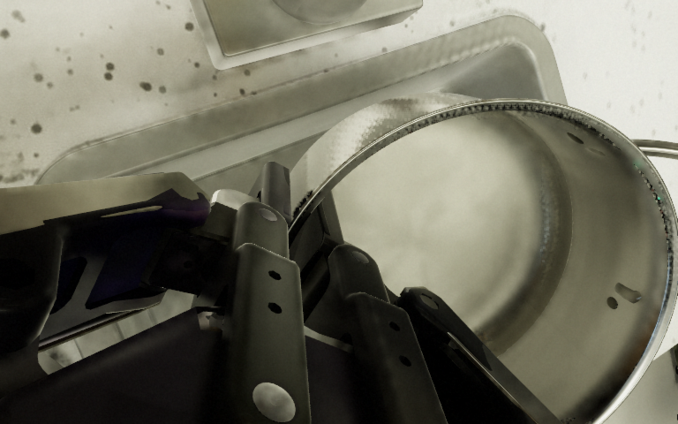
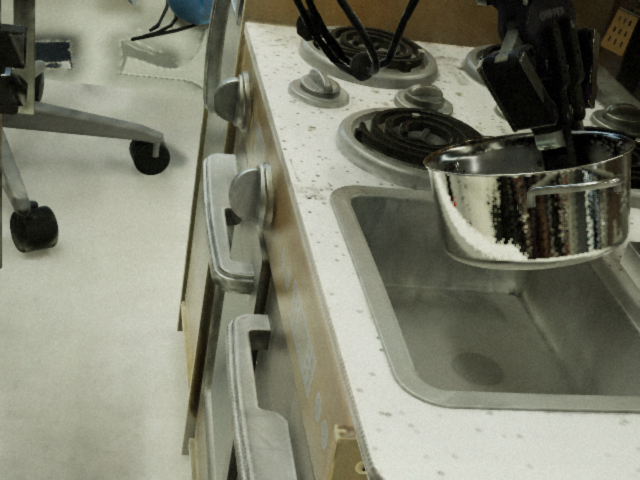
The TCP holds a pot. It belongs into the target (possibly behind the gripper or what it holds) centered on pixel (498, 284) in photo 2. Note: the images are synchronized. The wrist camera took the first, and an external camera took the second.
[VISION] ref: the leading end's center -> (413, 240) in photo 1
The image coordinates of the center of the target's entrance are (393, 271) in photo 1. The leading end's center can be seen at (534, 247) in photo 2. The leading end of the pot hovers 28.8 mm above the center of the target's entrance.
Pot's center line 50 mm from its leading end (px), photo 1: (463, 303)
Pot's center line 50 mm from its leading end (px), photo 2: (528, 170)
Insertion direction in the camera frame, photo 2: [-0.16, 0.86, 0.48]
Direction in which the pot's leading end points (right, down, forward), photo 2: [0.12, 0.96, 0.25]
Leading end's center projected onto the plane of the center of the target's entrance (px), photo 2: (522, 285)
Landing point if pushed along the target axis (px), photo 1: (379, 235)
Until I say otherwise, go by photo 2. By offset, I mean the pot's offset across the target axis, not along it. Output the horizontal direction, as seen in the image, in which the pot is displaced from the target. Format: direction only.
right
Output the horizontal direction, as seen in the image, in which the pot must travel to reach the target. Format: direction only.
left
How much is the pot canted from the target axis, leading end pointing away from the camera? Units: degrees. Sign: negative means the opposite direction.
-9.4
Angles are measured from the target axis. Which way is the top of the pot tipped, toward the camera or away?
away
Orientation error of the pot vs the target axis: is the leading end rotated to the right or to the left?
Right
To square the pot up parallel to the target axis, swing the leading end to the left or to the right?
Left
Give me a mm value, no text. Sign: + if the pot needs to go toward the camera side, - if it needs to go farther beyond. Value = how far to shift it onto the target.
8.4
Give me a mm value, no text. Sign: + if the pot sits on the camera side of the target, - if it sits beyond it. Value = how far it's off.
-8.4
